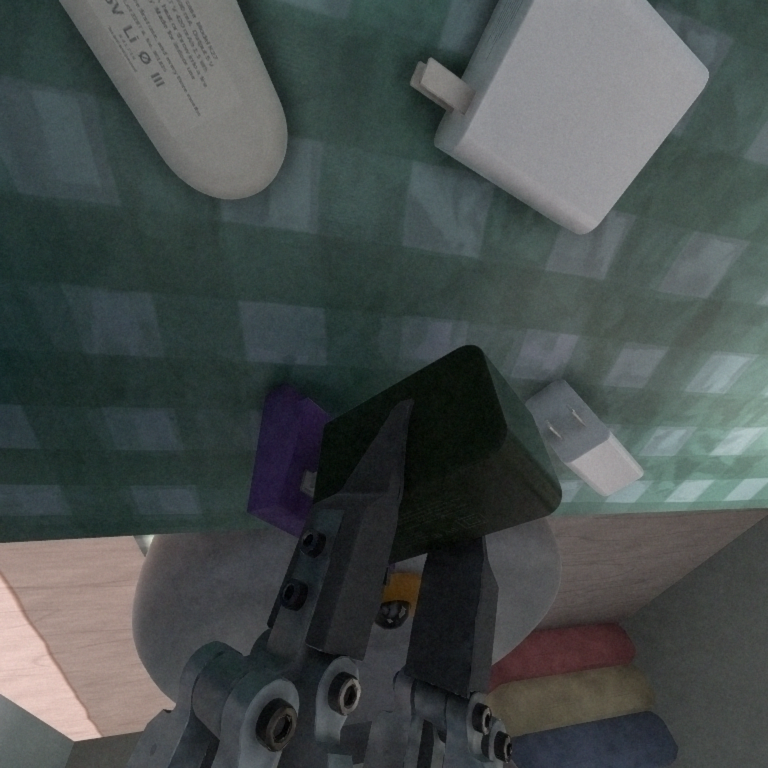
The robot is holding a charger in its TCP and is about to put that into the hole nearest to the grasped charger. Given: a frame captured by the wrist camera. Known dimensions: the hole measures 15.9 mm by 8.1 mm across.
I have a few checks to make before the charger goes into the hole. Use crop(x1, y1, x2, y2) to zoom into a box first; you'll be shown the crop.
crop(290, 370, 480, 560)
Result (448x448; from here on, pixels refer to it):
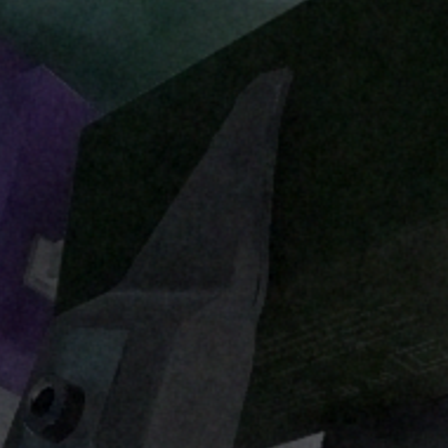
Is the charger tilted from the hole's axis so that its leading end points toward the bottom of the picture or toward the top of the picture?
down
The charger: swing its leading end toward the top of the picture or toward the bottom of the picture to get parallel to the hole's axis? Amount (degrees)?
8 degrees up
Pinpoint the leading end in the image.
(78, 278)
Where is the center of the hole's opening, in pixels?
(66, 280)
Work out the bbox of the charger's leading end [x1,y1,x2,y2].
[44, 243, 110, 312]
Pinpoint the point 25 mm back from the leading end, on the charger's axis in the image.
(195, 224)
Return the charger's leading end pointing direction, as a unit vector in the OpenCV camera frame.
[-0.78, 0.45, 0.43]
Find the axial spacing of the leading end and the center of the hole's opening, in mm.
4.3
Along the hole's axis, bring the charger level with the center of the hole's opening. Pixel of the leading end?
(59, 283)
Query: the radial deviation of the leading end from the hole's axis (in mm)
1.7
